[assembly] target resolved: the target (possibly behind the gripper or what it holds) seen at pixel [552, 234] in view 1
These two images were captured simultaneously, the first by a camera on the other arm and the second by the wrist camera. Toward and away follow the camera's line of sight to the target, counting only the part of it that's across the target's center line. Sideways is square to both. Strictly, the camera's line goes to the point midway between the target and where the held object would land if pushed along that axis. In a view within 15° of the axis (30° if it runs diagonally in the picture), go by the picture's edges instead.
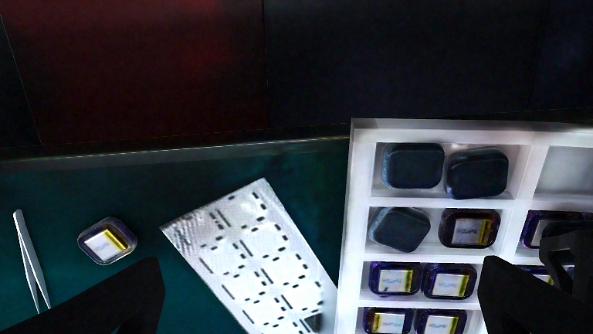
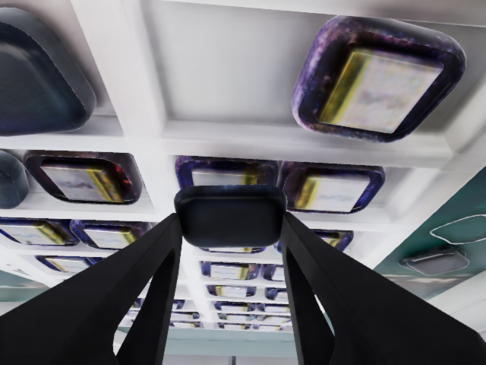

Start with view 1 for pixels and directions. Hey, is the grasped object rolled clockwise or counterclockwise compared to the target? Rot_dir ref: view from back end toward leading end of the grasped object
counterclockwise
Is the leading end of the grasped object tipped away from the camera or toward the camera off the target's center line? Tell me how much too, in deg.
away, 6 deg
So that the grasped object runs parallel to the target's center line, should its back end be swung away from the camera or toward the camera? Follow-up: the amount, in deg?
away, 6 deg
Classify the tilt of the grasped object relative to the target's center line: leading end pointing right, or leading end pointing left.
left
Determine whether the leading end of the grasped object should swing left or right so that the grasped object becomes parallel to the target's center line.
right
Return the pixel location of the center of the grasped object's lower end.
(569, 243)
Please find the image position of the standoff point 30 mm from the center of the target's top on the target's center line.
(573, 257)
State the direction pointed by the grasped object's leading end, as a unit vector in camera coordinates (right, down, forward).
[0.00, -0.28, 0.96]
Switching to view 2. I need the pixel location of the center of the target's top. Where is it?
(224, 191)
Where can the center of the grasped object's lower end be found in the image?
(231, 217)
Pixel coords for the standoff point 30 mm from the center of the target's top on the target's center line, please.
(219, 251)
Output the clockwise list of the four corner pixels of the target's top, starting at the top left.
(190, 172), (257, 175), (253, 208), (196, 206)
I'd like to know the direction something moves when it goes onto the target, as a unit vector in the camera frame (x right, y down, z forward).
[0.03, -0.79, 0.61]
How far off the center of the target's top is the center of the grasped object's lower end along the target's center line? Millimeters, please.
15.7 mm
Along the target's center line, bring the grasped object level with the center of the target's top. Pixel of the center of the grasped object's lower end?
(233, 188)
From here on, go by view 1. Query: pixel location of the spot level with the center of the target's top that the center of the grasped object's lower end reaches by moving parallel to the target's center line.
(558, 231)
